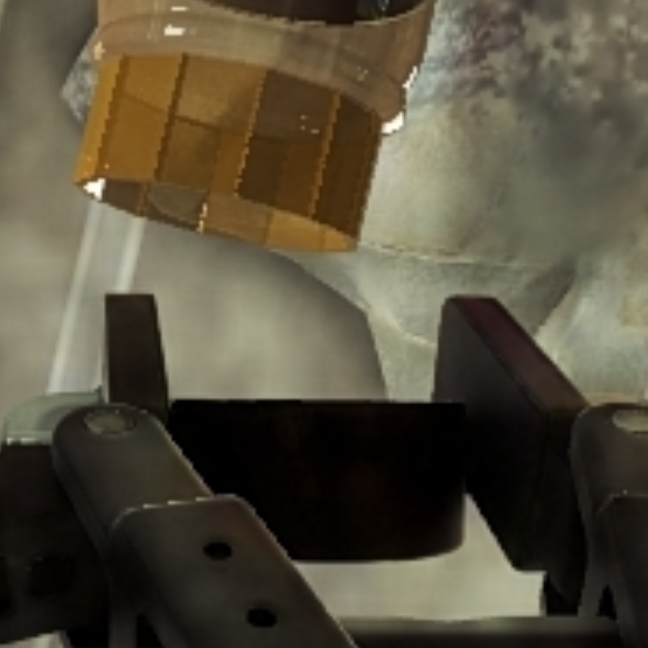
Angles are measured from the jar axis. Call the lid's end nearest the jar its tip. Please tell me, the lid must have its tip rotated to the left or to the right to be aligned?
To the right.
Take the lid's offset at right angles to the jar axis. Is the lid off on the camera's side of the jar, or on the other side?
the other side
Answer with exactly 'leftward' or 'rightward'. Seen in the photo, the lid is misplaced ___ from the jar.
rightward
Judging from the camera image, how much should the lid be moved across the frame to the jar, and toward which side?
16.6 mm toward the left
